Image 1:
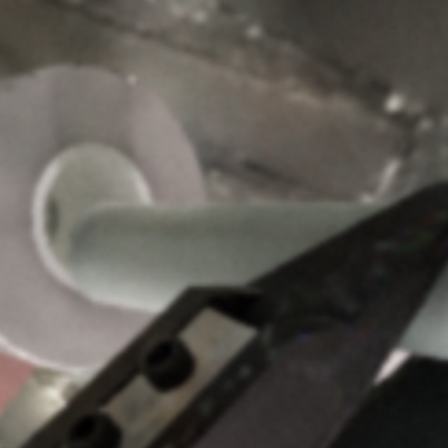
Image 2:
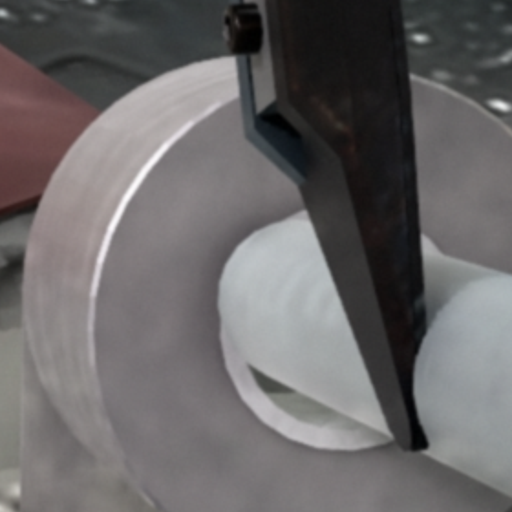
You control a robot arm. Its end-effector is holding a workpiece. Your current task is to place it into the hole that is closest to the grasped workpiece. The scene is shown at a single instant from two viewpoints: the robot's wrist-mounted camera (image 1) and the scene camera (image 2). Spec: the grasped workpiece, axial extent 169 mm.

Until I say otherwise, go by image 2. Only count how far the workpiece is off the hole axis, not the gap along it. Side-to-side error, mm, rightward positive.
-6.3 mm
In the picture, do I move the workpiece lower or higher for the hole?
Move it lower in the picture.
